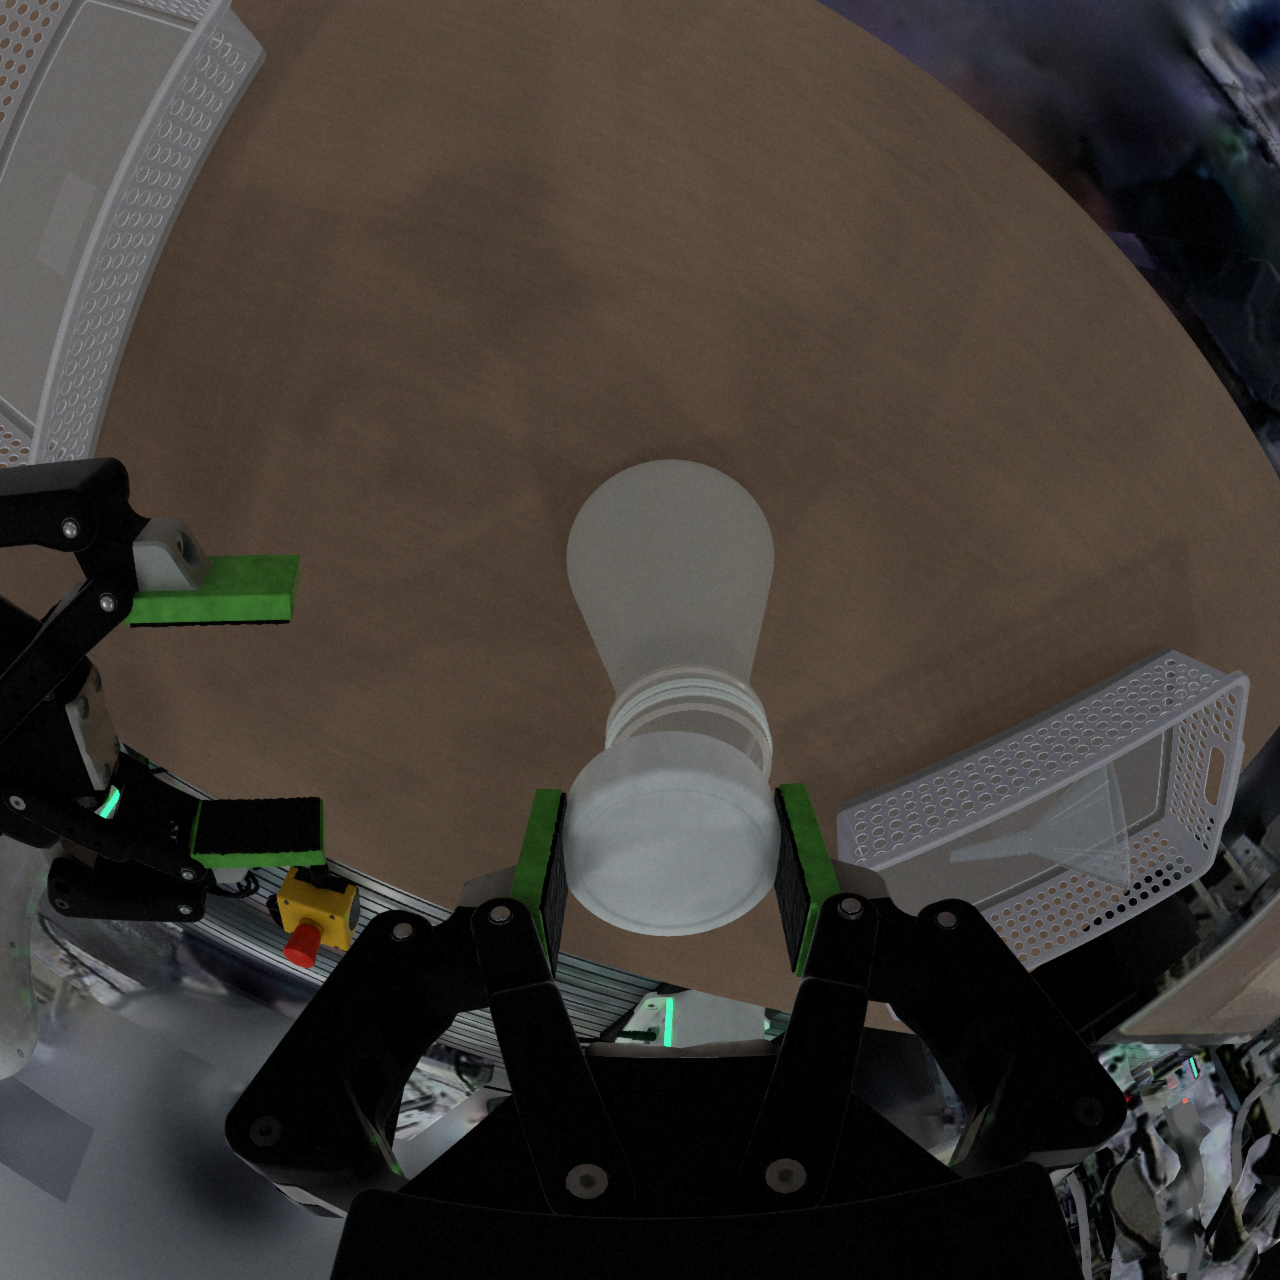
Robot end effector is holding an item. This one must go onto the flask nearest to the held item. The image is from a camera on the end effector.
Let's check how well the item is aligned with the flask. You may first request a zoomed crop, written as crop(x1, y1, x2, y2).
crop(480, 640, 880, 1040)
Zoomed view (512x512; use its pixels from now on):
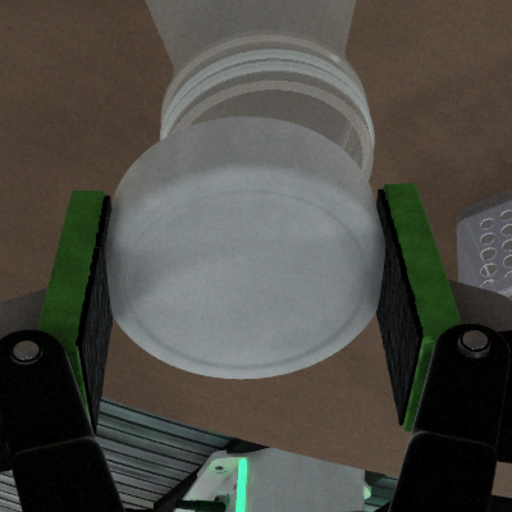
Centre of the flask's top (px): (270, 168)
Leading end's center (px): (243, 227)
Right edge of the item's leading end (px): (375, 217)
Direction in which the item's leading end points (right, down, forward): [0.01, -0.38, 0.92]
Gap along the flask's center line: 14.5 mm
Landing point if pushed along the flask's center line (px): (241, 181)

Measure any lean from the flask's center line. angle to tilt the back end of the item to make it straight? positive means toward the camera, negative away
-6°

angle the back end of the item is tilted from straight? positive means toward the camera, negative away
+6°

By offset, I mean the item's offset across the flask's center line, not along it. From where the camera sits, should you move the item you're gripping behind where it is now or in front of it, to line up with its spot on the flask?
In front
